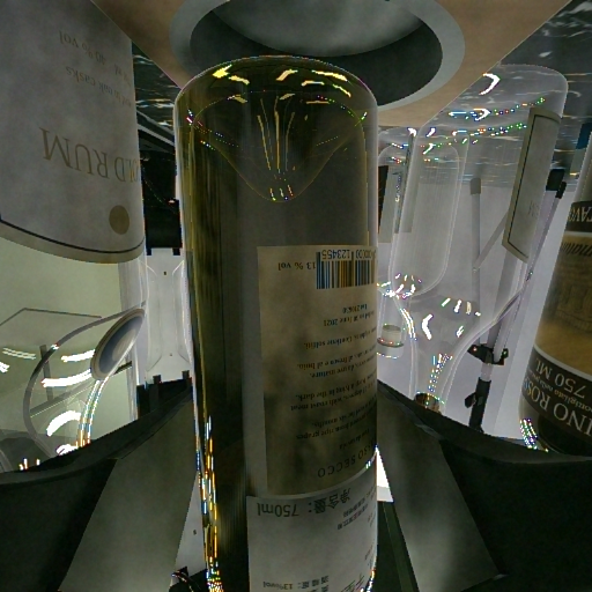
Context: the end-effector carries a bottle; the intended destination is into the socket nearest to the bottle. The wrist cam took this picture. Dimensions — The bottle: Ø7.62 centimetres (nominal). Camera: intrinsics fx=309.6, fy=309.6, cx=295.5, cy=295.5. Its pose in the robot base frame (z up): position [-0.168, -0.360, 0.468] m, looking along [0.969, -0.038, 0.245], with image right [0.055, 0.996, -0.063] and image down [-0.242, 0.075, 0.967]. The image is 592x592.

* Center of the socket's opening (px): [314, 72]
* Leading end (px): [276, 113]
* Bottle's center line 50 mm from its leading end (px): [281, 243]
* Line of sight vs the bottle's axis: 66°
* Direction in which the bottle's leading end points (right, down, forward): [-0.03, -0.99, -0.11]
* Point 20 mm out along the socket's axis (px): [309, 137]
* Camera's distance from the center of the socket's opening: 12.9 cm
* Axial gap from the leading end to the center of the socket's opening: 9.0 mm
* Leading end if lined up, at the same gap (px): [312, 102]
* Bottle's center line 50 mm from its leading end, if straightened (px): [271, 243]
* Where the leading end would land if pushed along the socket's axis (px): [278, 87]
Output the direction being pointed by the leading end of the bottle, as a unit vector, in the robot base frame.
[0.13, -0.10, -0.99]
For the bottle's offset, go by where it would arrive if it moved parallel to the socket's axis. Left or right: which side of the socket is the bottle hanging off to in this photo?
left
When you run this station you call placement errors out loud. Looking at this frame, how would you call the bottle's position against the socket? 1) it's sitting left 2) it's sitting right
1
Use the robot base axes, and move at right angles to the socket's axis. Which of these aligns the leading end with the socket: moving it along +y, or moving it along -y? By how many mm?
+y, 13.8 mm
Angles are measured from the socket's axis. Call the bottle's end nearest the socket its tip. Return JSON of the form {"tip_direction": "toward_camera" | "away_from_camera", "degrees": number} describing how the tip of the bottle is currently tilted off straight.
{"tip_direction": "away_from_camera", "degrees": 8}
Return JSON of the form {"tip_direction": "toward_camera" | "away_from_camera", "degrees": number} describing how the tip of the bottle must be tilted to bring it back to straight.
{"tip_direction": "toward_camera", "degrees": 8}
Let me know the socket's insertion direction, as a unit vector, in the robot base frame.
[0.00, 0.00, -1.00]
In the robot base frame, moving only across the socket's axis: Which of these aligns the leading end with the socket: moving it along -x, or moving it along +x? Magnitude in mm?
-x, 13.8 mm
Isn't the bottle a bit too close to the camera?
No
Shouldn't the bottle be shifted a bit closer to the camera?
Yes
